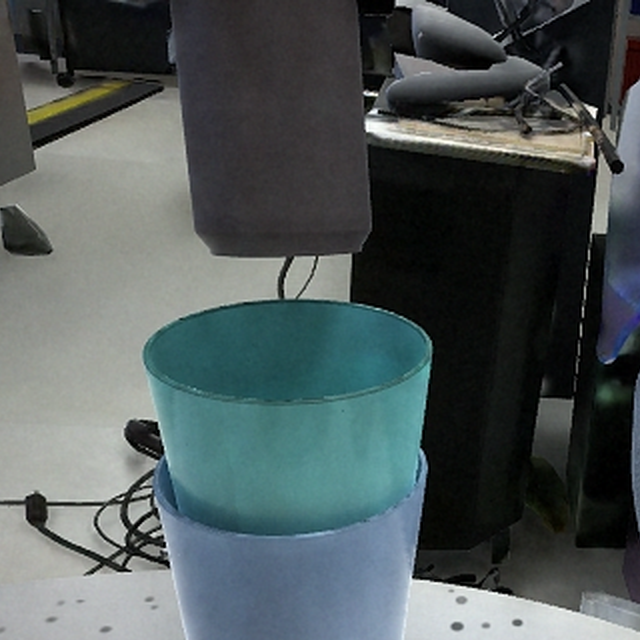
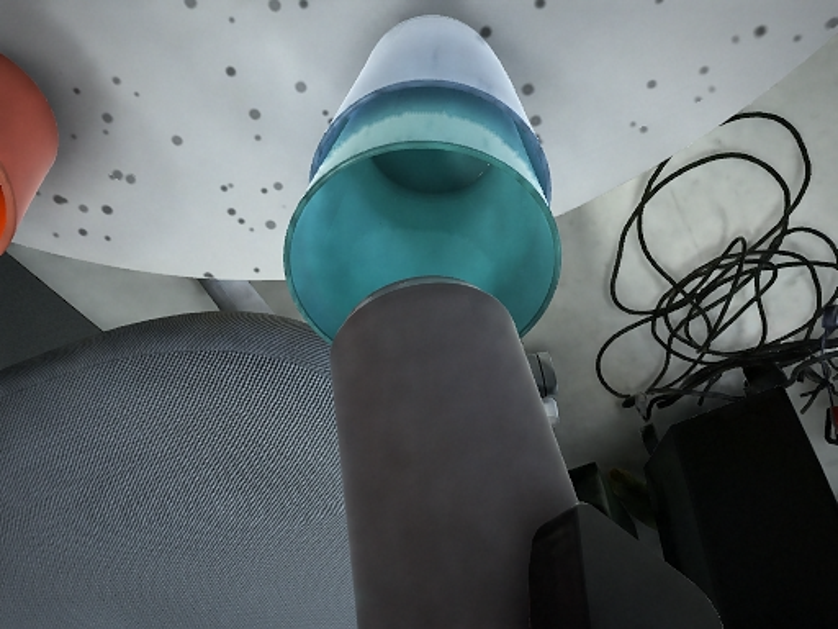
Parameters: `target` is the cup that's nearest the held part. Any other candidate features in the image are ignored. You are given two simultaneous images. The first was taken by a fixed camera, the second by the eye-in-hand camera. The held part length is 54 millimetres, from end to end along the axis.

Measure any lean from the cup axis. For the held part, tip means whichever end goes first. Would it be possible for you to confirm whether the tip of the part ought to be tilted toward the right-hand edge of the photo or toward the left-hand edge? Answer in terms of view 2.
It ought to be tilted toward the right-hand edge.
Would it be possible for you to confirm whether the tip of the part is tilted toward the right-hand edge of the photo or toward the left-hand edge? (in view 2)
It is tilted toward the left-hand edge.
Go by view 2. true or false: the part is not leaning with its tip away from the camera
true
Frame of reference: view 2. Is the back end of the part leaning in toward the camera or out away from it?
away
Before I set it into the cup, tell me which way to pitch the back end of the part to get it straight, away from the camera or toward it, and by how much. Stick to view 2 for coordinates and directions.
Toward the camera by 9°
